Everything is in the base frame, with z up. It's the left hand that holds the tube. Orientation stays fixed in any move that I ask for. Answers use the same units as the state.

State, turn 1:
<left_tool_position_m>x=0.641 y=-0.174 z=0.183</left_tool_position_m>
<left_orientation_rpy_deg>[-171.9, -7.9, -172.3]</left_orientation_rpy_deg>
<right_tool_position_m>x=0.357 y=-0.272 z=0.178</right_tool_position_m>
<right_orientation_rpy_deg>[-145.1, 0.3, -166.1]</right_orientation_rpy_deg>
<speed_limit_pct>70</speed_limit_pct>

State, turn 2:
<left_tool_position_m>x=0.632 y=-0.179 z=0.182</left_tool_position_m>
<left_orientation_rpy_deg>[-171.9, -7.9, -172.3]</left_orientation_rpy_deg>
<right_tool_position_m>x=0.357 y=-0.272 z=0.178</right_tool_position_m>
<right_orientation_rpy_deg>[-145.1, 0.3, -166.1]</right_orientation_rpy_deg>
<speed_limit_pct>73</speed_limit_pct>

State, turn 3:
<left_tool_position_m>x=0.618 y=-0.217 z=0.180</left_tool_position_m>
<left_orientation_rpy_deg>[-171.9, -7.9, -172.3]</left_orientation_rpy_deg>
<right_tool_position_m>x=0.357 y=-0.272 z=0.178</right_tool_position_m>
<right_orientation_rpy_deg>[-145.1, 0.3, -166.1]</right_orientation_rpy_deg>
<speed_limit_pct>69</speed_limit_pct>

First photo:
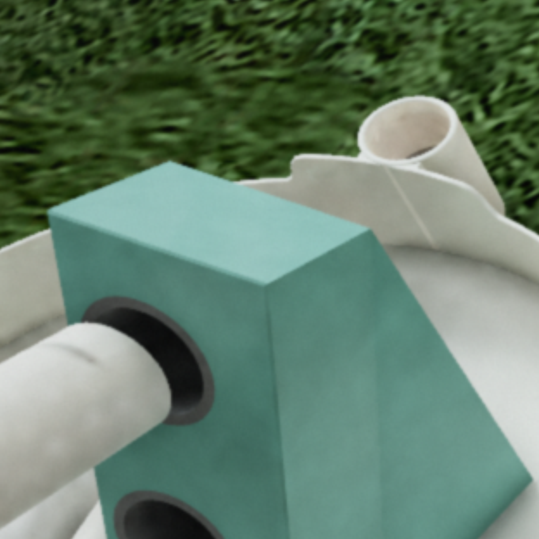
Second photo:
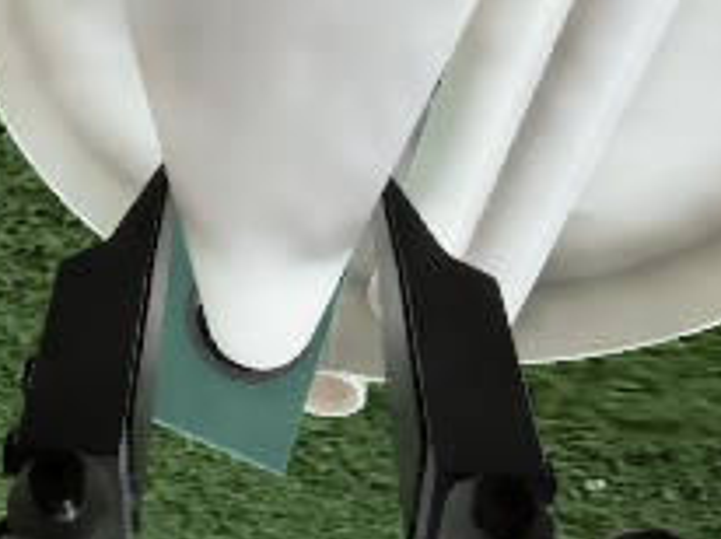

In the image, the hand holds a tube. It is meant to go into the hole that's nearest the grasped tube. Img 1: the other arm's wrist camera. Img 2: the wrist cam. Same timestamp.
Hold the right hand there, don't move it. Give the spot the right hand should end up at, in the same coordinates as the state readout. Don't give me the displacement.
x=0.357 y=-0.272 z=0.178
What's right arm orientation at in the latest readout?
[-145.1, 0.3, -166.1]
